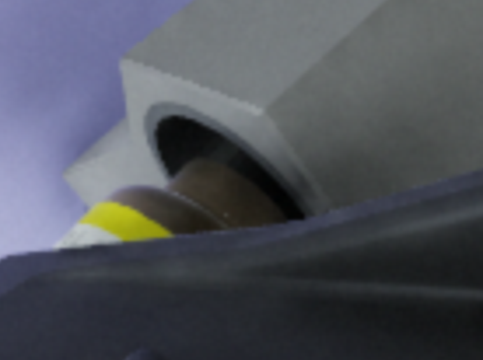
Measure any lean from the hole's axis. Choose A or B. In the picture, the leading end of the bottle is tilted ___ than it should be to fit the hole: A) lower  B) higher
B
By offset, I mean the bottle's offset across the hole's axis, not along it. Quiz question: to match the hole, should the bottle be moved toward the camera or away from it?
Away from it
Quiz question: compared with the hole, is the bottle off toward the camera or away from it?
Toward it
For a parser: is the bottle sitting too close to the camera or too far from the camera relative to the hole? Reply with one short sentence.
It is too close to the camera.
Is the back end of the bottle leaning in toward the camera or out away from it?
toward
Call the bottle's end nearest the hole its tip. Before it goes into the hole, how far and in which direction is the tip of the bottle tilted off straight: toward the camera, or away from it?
4° away from the camera
